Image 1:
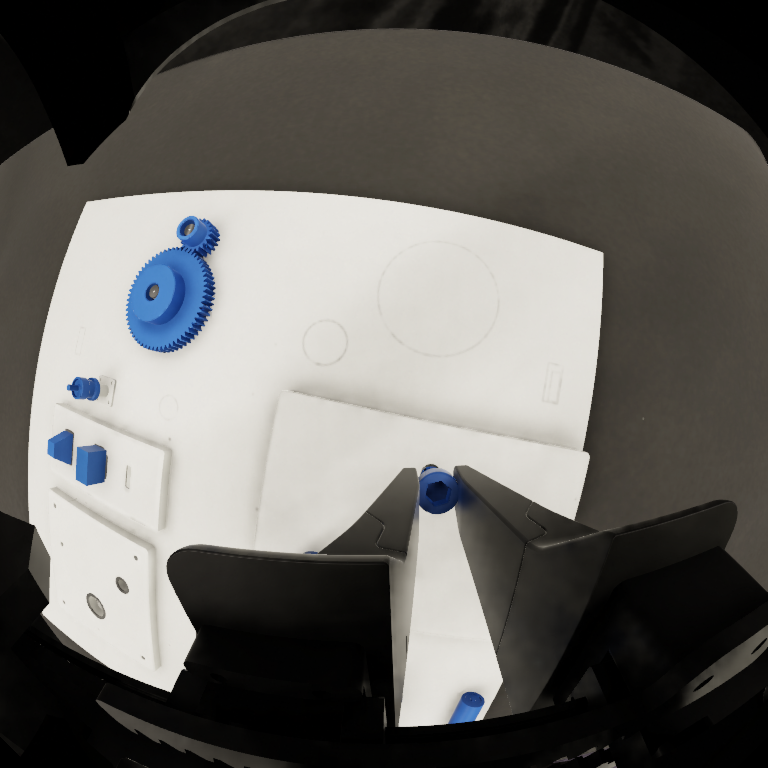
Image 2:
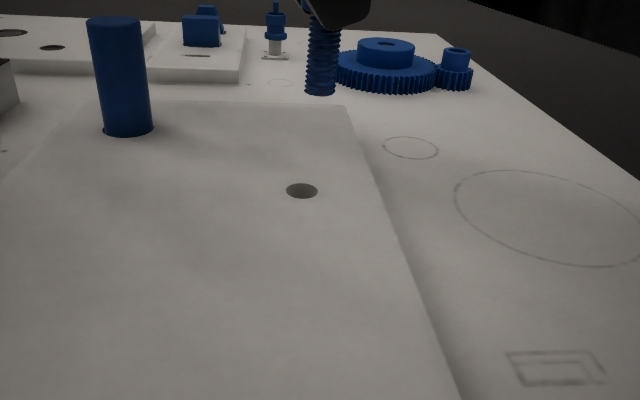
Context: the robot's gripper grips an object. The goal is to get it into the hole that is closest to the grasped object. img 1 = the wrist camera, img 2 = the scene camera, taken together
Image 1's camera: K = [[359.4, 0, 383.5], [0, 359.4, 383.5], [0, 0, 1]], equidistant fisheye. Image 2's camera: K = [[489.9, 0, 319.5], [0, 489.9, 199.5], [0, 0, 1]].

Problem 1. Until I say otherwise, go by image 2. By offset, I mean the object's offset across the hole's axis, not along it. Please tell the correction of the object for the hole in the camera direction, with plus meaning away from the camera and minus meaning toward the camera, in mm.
-2.9 mm
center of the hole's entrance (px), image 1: (430, 474)
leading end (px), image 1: (430, 477)
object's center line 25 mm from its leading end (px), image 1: (436, 490)
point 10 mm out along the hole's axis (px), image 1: (432, 478)
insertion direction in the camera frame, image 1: [0.07, 0.07, 1.00]
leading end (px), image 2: (319, 91)
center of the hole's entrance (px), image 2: (301, 190)
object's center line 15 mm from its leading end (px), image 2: (324, 32)
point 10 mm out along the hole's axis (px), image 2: (303, 158)
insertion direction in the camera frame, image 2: [-0.06, 0.86, 0.50]
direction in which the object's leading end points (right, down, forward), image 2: [-0.09, 0.86, 0.50]
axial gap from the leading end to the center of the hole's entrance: 28.2 mm
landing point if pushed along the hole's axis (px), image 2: (313, 186)
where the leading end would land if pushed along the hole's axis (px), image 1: (426, 465)
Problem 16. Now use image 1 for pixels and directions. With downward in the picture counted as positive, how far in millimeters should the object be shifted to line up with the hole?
+4.1 mm
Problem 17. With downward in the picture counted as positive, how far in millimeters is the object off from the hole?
-4.1 mm
